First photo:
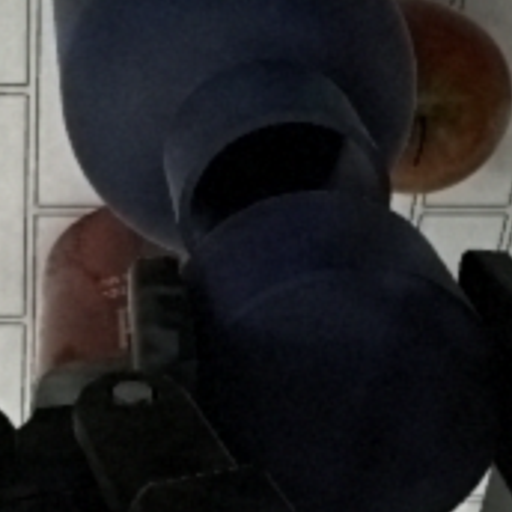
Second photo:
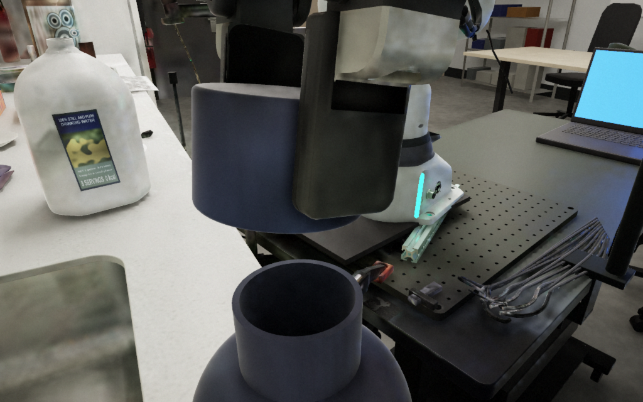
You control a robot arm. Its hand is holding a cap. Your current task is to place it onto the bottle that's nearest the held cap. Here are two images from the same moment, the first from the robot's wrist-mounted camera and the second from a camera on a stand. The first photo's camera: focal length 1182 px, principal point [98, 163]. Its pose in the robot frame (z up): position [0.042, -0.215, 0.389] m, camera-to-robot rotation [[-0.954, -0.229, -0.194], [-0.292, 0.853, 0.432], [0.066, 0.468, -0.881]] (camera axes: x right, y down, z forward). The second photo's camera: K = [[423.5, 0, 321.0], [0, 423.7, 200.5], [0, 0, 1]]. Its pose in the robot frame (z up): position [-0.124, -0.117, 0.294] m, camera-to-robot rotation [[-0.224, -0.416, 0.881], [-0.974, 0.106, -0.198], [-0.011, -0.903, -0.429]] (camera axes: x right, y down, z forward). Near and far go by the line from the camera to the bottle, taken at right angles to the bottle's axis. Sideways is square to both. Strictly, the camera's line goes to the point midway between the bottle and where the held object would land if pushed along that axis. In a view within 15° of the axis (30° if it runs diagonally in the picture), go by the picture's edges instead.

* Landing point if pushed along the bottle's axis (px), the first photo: [271, 223]
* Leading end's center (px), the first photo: [308, 320]
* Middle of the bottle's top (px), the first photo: [285, 208]
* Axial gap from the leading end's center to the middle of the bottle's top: 28.4 mm
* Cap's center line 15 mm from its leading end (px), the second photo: [283, 143]

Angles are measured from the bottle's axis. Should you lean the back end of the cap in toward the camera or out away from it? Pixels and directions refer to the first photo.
away

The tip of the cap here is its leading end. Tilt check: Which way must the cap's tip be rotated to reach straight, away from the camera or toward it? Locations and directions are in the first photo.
The tip must be rotated 9° toward the camera.
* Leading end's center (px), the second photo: [279, 202]
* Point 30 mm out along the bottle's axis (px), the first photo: [327, 310]
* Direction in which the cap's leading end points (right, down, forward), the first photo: [0.00, -0.33, 0.94]

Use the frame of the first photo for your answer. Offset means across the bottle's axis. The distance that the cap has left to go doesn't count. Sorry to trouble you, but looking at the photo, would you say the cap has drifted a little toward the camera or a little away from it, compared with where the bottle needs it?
away

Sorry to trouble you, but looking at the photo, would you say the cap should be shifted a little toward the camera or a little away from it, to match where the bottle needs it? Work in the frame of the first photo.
toward
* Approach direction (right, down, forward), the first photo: [-0.07, -0.47, 0.88]
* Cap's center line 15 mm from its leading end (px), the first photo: [326, 371]
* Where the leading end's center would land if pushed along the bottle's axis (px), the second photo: [285, 293]
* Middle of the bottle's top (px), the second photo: [297, 294]

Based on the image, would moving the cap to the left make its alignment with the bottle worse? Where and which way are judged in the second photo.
Yes

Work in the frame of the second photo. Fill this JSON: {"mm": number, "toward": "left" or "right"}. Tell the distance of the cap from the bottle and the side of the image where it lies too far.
{"mm": 3.5, "toward": "left"}
